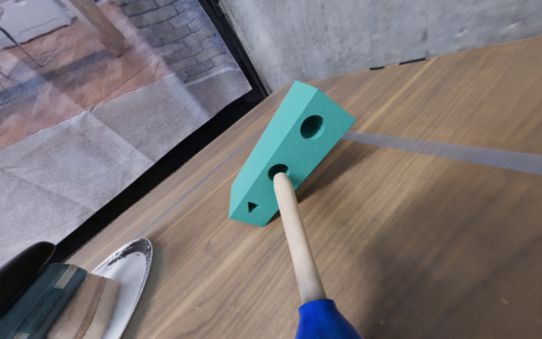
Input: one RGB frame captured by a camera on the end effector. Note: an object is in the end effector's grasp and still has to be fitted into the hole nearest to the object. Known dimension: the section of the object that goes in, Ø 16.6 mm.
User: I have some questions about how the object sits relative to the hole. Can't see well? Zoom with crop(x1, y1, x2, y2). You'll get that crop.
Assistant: crop(230, 130, 330, 230)
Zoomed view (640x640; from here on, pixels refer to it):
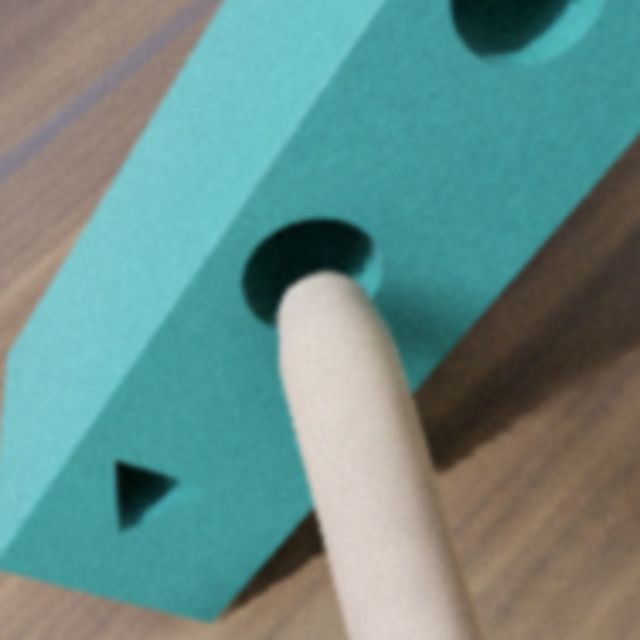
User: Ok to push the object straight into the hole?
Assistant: Yes. It's lined up and straight, so push it straight in.
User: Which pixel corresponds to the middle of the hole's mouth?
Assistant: (312, 278)
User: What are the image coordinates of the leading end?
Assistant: (321, 301)
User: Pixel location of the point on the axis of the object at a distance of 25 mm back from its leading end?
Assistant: (352, 412)
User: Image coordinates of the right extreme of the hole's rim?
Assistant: (381, 256)
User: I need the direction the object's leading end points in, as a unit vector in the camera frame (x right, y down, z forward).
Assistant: [-0.12, -0.55, 0.83]
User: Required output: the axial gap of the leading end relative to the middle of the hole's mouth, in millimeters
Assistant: 6.0
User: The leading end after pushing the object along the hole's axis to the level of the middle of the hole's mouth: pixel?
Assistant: (314, 278)
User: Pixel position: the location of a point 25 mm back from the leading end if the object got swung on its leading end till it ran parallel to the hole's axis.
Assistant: (358, 414)
